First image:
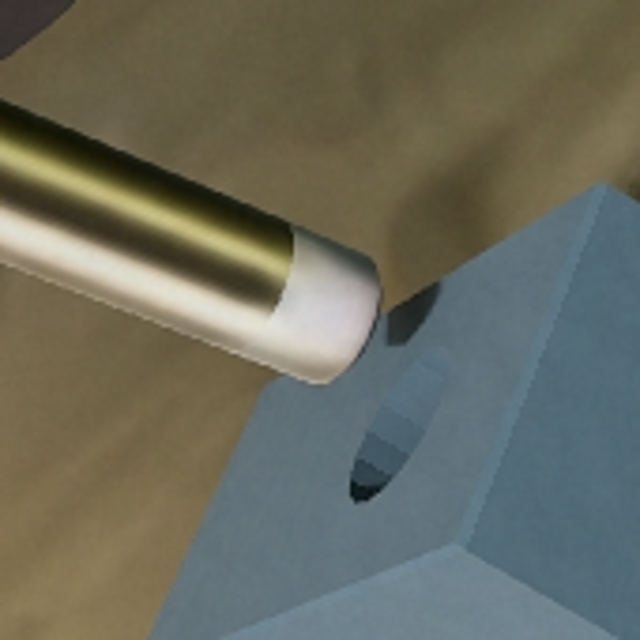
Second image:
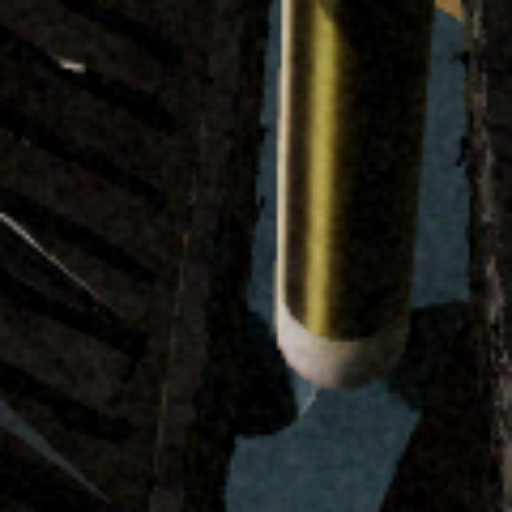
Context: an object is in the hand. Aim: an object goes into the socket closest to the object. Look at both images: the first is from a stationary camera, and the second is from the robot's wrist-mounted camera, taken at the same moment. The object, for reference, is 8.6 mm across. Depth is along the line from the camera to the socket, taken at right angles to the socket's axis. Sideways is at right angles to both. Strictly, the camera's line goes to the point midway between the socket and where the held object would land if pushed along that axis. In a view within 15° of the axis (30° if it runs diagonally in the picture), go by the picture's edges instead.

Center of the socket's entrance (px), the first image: (399, 423)
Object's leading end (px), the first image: (350, 322)
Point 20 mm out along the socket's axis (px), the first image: (118, 258)
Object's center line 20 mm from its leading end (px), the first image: (64, 206)
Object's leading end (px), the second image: (341, 332)
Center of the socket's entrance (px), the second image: (241, 356)
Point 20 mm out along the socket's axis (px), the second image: (323, 189)
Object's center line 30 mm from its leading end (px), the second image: (355, 71)
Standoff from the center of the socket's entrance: 0.0049 m
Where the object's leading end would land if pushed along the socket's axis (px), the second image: (321, 370)
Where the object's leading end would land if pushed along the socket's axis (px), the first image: (414, 361)

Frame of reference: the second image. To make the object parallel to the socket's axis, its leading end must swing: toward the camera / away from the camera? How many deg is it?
Toward, 8°

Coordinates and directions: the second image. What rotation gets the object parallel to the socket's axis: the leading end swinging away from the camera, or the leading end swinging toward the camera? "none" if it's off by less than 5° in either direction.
Toward

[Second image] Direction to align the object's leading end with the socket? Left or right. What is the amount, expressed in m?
Left, 0.0050 m

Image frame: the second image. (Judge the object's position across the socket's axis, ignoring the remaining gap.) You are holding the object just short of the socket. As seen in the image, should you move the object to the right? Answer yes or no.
No

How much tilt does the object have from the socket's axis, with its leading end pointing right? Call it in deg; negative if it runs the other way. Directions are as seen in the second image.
12

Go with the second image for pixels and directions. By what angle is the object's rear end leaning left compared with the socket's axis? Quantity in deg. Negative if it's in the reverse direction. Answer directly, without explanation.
12
